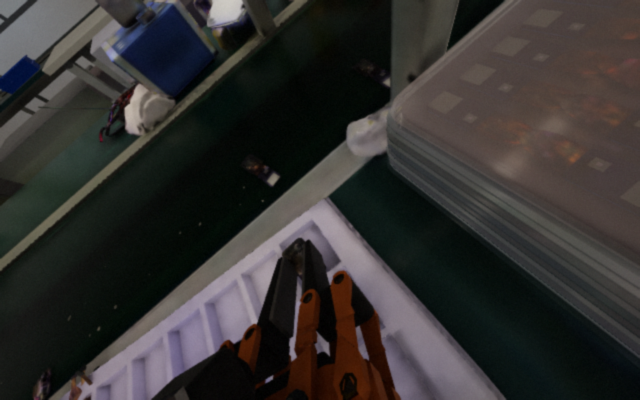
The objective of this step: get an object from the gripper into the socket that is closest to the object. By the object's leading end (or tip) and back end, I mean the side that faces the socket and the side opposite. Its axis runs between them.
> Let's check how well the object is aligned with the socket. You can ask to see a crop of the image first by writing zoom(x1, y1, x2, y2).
zoom(220, 160, 390, 330)
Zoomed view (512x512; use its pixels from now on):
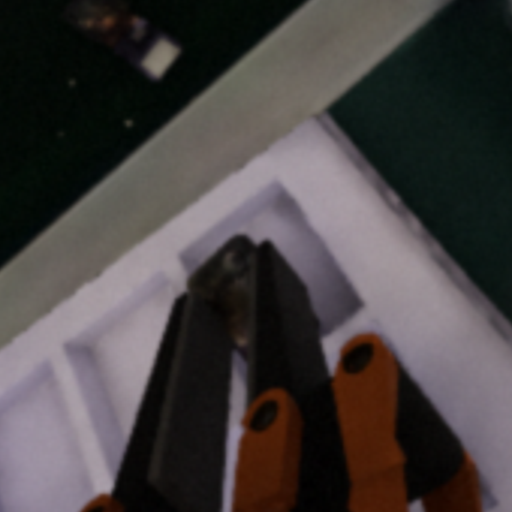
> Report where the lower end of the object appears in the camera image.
[252, 303]
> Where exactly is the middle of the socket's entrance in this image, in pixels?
[264, 278]
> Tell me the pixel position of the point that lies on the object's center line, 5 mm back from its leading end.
[248, 308]
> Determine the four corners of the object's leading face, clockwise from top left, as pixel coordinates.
[182, 282], [241, 227], [326, 326], [264, 381]
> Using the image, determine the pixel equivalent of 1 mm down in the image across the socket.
3.0
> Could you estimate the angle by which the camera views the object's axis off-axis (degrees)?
20°
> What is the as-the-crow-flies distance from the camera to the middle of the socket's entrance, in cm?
19.9 cm
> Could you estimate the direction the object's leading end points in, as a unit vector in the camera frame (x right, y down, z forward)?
[0.16, 0.06, 0.99]
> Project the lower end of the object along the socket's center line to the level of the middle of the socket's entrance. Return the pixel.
[268, 307]
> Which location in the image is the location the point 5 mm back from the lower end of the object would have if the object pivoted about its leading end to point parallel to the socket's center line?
[246, 302]
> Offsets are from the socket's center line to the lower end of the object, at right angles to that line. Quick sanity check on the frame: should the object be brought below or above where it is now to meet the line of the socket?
Above
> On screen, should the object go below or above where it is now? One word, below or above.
above
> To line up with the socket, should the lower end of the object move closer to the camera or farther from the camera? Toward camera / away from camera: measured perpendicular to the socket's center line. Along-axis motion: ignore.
farther
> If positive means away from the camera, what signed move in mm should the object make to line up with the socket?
+4 mm
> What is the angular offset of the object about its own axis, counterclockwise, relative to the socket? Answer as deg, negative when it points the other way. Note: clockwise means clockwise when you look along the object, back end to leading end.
4
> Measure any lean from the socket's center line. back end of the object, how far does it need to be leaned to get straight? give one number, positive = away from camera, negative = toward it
+14°
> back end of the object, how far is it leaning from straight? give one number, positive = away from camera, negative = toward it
-14°
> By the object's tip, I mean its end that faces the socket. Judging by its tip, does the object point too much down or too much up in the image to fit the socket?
up
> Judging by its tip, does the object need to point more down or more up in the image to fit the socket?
down
